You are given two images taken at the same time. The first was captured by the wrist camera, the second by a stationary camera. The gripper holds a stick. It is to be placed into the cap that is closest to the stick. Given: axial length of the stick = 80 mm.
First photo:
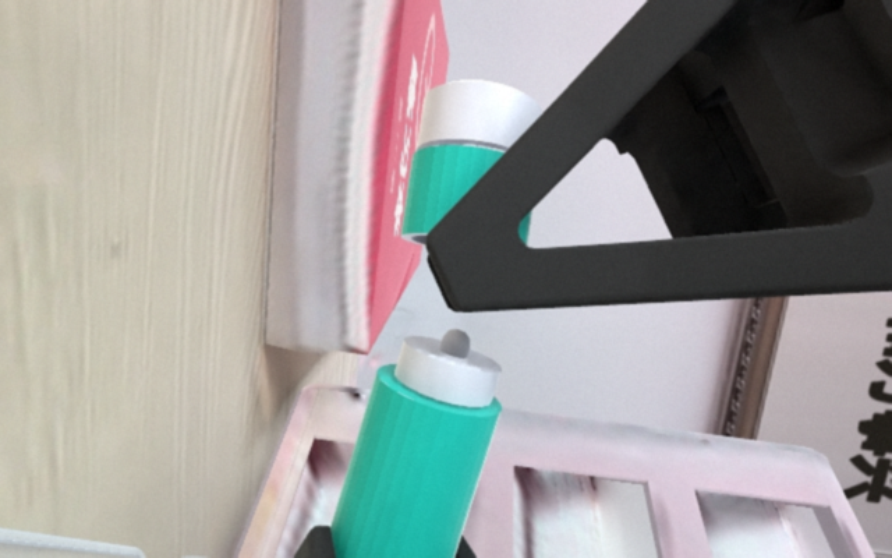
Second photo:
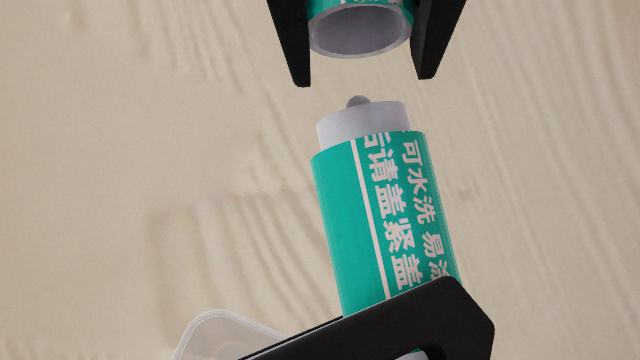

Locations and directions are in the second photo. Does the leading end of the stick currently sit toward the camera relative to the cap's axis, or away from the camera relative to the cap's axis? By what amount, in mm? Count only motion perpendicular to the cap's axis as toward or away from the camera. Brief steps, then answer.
The second photo: leading end at [356, 95], cap at [358, 31]
The first photo: leading end at [459, 329], cap at [463, 245]
Let g be the gap along the axis, d the offset away from the second photo's camera, and s the offset to the right in the second photo
s ≈ -2.1 mm
In the second photo it looks 13.6 mm out along the axis: 0.87 g + 0.5 d = 13.6
In the first photo it looks 1.6 mm across the axis (right is positive): -1.0 d + 0.06 s = 1.6
Solving: g = 16.6 mm, d = -1.7 mm
So: Toward, 1.7 mm

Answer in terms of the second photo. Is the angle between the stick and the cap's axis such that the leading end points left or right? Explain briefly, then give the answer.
Leading end at [356, 95]
50 mm back along its center line: [409, 326]
If it were straight, that would be at [381, 326]
The difference has a component of 28.1 px right
At about 5.03 px/mm, that's 28.1 / 5.03 = 5.6 mm
Its tail end leans asin(5.6 / 50) = 6° that way, so its leading end points left
So: Left

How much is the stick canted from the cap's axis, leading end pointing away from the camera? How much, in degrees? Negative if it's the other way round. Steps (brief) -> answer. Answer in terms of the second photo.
If it were straight, the stick would be seen about 64° from end-on
It's seen about 74° from end-on
Its tail end leans 74 - 64 = 10° away from the camera, so its leading end points toward the camera
So: -10

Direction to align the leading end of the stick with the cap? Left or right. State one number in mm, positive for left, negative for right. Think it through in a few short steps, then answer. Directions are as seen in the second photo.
Leading end at [356, 95], cap at [358, 31]
Gap along the axis ≈ 16.6 mm
Pushed straight in, it lands at [349, 28]
Its miss has a component of 9.4 px left
Scale that way ≈ 4.5 px/mm
Offset = 9.4 / 4.5 = 2.1 mm
So: -2.1

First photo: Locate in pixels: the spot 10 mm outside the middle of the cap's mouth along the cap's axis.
[456, 294]

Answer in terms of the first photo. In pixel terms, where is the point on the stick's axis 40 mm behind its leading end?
[401, 520]

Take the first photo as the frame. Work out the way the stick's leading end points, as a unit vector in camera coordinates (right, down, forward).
[0.29, -0.95, -0.07]

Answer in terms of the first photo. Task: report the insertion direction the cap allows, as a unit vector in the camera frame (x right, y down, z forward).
[0.14, -0.99, 0.06]

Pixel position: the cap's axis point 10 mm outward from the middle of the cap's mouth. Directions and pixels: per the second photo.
[363, 71]

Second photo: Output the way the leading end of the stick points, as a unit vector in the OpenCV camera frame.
[-0.21, -0.96, 0.19]

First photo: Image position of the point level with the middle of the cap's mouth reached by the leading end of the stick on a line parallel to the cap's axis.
[471, 244]

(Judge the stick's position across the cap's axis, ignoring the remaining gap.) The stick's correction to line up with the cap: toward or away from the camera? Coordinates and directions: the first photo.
Away
